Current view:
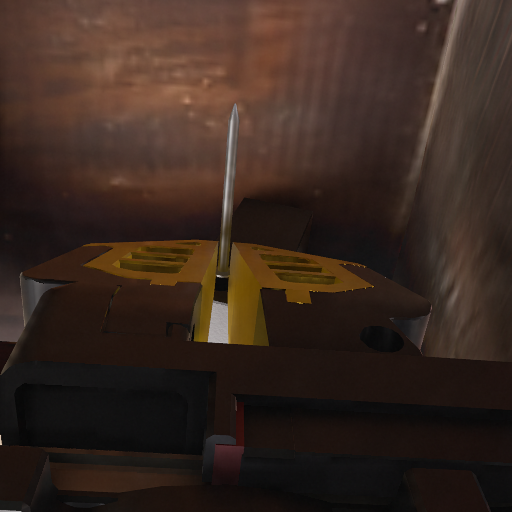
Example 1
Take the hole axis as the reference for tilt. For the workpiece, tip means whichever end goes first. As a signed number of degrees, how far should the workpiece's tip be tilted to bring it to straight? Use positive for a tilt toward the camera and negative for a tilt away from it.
-6.1°
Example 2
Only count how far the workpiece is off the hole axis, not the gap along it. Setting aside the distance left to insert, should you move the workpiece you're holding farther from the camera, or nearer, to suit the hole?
Farther
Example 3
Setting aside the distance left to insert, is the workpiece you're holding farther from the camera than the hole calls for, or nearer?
Nearer
